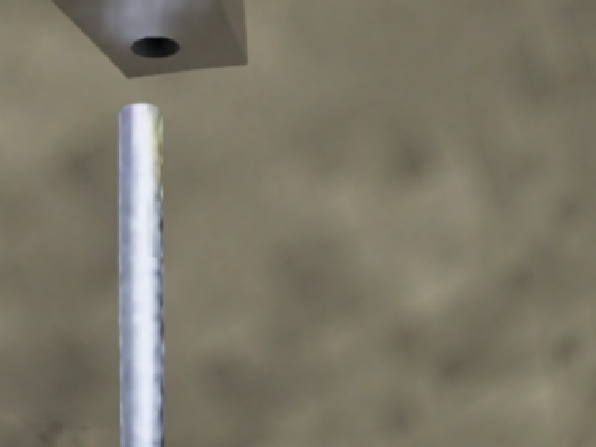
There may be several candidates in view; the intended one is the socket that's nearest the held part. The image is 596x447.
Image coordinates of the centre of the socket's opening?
(155, 47)

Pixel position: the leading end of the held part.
(140, 109)

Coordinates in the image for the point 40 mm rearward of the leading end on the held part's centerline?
(142, 383)

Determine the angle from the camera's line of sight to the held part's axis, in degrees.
69 degrees

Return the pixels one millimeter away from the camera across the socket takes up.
3.1

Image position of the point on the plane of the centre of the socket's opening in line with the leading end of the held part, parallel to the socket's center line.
(139, 59)

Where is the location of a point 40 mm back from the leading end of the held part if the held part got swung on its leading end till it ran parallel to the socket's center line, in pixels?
(143, 383)

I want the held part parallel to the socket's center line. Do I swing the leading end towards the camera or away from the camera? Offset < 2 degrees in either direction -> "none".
none

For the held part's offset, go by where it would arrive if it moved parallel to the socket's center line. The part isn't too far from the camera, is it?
Yes, it is.

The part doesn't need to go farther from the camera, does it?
No, it doesn't.
